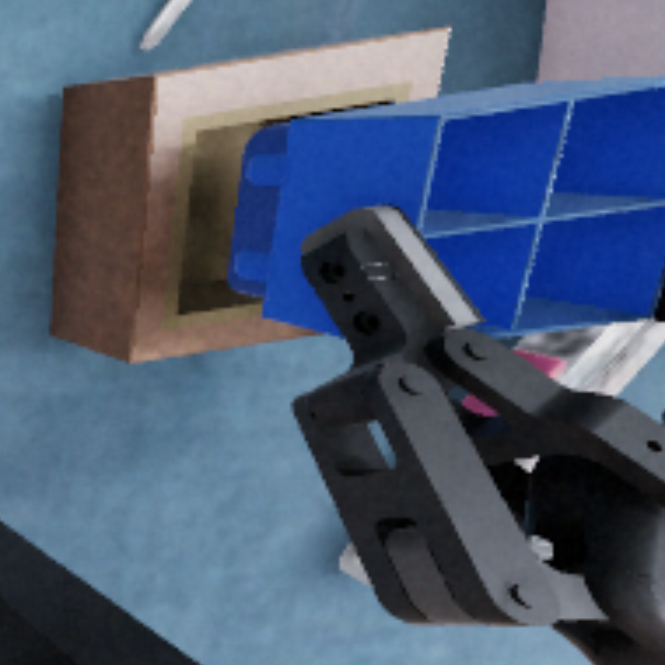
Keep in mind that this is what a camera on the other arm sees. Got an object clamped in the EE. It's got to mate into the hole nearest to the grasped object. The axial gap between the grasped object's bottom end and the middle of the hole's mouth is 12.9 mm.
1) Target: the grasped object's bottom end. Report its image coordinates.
(326, 202)
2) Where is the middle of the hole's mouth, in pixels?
(280, 212)
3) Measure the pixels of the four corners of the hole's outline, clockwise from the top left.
(196, 130), (394, 99), (359, 288), (176, 315)
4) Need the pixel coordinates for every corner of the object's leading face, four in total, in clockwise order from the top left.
(245, 129), (439, 99), (404, 272), (223, 296)
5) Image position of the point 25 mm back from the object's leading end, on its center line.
(415, 209)
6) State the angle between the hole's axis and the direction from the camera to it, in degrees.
49
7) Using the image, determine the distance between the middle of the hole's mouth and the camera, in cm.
35.9 cm
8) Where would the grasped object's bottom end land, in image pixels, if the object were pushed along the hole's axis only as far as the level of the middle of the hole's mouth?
(284, 199)
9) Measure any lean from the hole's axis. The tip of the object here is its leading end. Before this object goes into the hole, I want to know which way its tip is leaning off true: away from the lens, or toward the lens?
Away from the lens
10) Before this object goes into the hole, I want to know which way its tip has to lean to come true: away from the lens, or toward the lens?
Toward the lens
